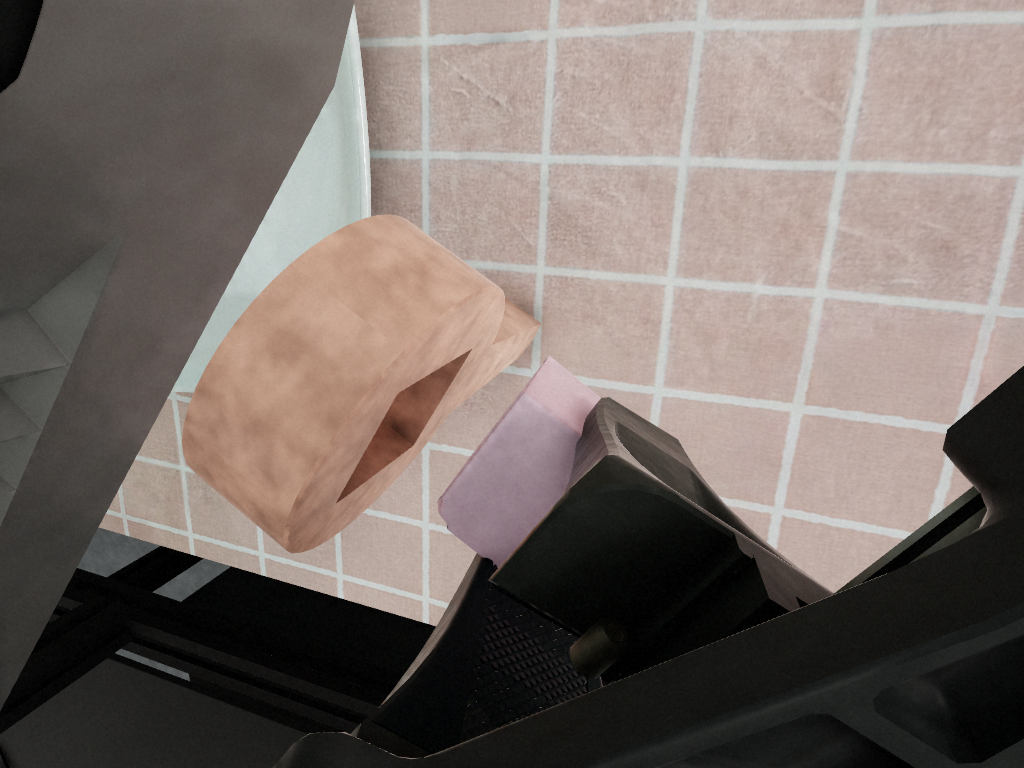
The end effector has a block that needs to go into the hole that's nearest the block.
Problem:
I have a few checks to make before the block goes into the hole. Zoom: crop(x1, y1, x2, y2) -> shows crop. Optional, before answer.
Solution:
crop(300, 250, 730, 680)
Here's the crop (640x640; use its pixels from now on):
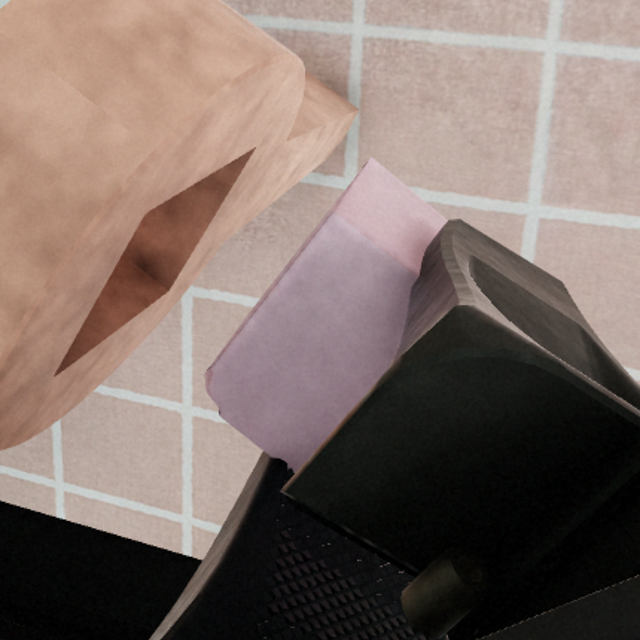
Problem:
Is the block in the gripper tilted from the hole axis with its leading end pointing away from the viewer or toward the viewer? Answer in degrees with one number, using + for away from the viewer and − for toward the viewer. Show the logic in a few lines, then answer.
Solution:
If it were straight, the block would be seen about 83° from end-on
It's seen about 91° from end-on
Its tail end leans 91 - 83 = 8° away from the viewer, so its leading end points toward the viewer
Final answer: -8
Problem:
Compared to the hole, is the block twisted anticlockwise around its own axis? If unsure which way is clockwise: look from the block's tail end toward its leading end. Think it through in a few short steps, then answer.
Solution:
Across its leading end, its midline runs from [222, 349] to [356, 176]
Matched to the hole, that would run from [228, 341] to [352, 181]
So it's rolled about 10° clockwise
Final answer: no
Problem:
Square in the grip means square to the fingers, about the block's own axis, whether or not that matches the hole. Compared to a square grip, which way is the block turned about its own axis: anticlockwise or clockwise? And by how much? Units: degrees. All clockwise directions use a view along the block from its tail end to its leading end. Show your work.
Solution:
Across its leading end, its midline runs from [222, 349] to [356, 176]
Square in the fingers, that would run from [227, 342] to [353, 180]
So it's rolled about 9° clockwise
Final answer: clockwise, 9 degrees
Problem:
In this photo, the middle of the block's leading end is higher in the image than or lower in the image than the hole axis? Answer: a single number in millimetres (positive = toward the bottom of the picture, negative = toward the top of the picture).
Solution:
-11.4
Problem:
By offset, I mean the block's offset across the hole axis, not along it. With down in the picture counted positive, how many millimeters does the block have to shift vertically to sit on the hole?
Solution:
11.4 mm
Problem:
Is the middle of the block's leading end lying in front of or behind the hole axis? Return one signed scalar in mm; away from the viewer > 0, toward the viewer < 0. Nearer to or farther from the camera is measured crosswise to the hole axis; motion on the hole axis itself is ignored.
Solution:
-16.9
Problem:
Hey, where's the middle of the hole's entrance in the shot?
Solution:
[160, 256]
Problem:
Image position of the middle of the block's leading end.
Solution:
[287, 265]
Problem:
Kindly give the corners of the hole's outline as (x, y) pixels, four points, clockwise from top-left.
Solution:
[149, 206], [256, 147], [167, 294], [52, 378]
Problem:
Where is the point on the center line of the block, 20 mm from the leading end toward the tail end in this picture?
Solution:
[391, 346]
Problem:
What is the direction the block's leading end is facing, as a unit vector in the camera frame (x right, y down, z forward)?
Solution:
[-0.79, -0.61, 0.01]
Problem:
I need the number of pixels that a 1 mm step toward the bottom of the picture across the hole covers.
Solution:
5.9
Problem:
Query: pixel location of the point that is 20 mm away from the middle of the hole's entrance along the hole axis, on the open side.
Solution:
[251, 328]
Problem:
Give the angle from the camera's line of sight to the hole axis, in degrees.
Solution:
77 degrees
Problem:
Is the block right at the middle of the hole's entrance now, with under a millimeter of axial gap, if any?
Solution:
no
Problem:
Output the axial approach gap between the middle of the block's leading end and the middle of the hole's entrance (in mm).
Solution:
20.2 mm
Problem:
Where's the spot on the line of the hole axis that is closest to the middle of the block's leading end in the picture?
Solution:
[252, 329]
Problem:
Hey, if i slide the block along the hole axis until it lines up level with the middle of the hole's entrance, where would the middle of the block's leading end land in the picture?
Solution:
[184, 186]
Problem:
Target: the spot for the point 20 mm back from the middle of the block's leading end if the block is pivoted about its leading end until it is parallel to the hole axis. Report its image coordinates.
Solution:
[392, 346]
